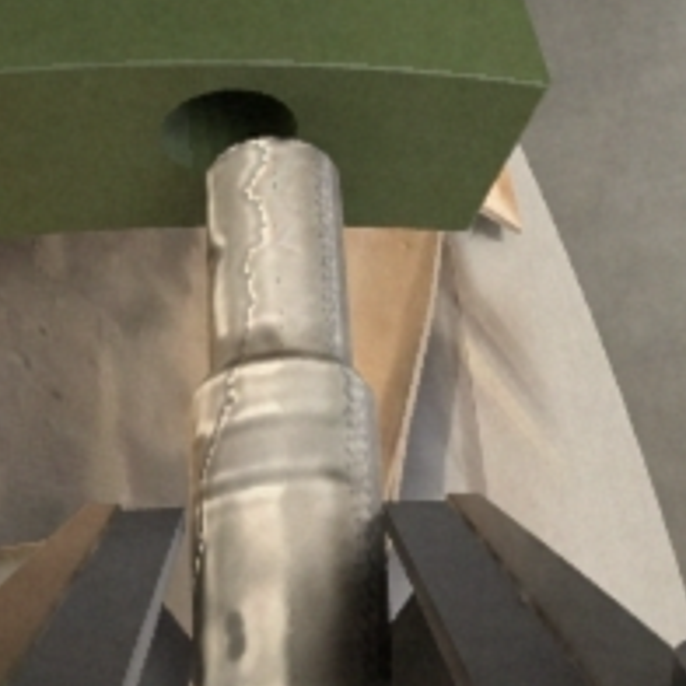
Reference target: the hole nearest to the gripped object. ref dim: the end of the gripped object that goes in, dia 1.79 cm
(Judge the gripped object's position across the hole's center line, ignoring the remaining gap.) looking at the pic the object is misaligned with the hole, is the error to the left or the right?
to the right
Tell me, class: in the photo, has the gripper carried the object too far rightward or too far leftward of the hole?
It has carried it too far rightward.
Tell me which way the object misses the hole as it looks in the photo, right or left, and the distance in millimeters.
Right, 5 millimeters
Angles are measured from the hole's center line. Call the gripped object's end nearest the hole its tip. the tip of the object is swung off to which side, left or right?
right
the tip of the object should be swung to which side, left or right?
left
